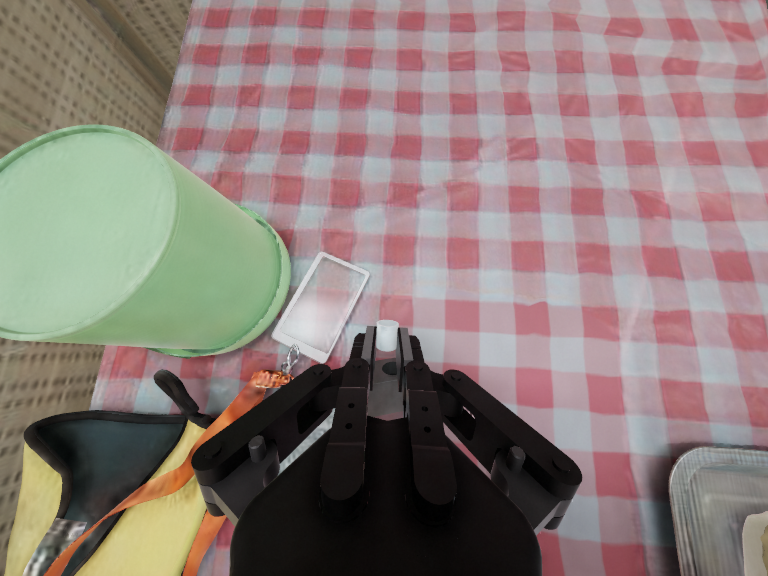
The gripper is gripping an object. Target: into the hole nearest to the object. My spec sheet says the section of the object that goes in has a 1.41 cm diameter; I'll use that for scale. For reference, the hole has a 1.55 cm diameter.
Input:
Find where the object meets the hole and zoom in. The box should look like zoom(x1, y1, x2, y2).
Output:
zoom(320, 320, 420, 420)
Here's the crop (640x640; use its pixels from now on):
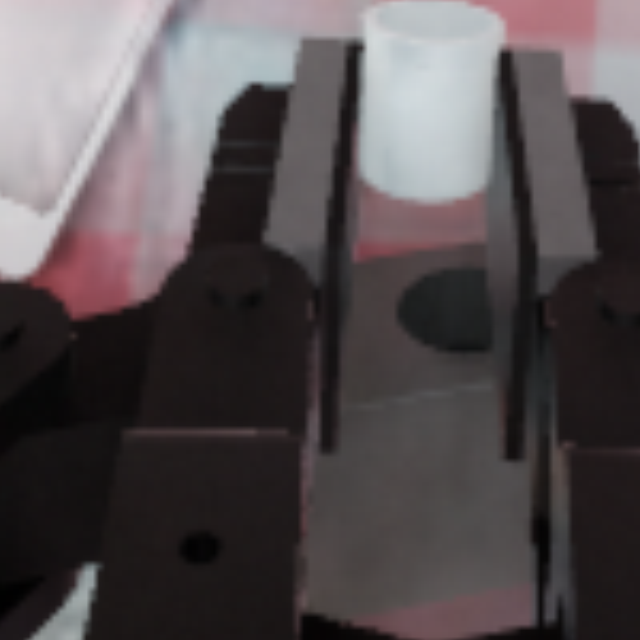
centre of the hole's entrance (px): (466, 307)
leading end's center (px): (424, 177)
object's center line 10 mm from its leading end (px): (429, 87)
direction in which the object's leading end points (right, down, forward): [-0.05, 0.98, 0.19]
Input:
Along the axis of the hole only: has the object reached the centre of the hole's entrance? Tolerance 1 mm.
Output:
no
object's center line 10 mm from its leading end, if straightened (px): (420, 93)
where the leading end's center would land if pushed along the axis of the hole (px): (432, 323)
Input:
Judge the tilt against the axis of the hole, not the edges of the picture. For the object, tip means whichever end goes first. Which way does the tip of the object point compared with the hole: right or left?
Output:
Left
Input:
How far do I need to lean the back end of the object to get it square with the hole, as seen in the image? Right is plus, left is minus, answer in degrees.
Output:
-6°
